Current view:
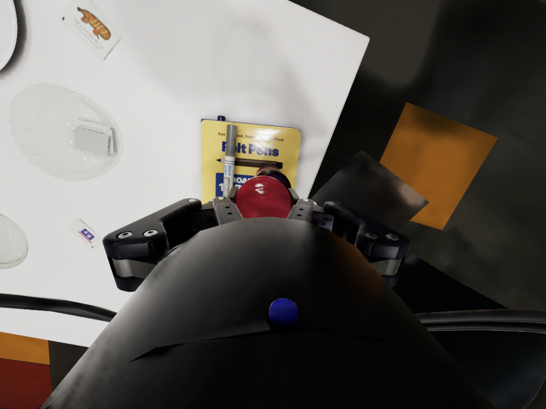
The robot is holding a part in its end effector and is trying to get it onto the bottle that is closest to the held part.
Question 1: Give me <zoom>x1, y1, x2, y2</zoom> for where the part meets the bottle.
<zoom>210, 130, 310, 230</zoom>
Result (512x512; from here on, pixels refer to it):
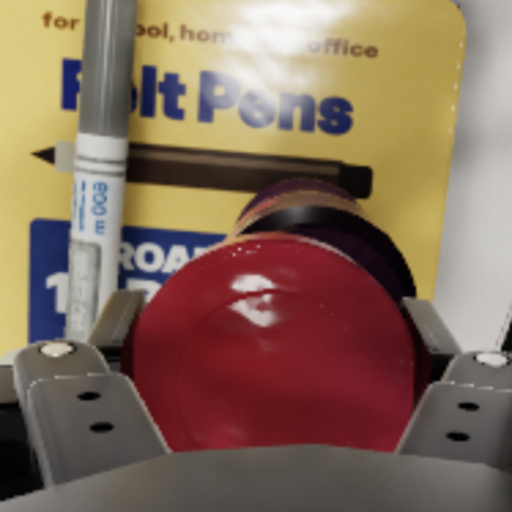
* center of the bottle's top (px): (313,324)
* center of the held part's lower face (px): (272,365)
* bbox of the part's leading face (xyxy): [138, 232, 403, 491]
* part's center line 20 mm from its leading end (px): (272,387)
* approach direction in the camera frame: [-0.04, -0.28, 0.96]

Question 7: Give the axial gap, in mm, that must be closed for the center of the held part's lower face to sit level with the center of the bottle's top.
Unclear from nearly end-on: probably 28 to 49 mm. A look from the side would settle it.
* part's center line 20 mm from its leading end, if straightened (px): (270,397)
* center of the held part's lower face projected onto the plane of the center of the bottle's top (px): (273,326)

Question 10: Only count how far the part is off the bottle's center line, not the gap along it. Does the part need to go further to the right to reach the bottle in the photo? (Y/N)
Y

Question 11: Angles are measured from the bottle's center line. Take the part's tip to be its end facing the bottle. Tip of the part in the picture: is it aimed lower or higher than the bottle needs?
lower

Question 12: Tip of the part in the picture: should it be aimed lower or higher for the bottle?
higher

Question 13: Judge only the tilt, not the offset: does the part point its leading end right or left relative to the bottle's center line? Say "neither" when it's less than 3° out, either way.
neither
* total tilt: 5°
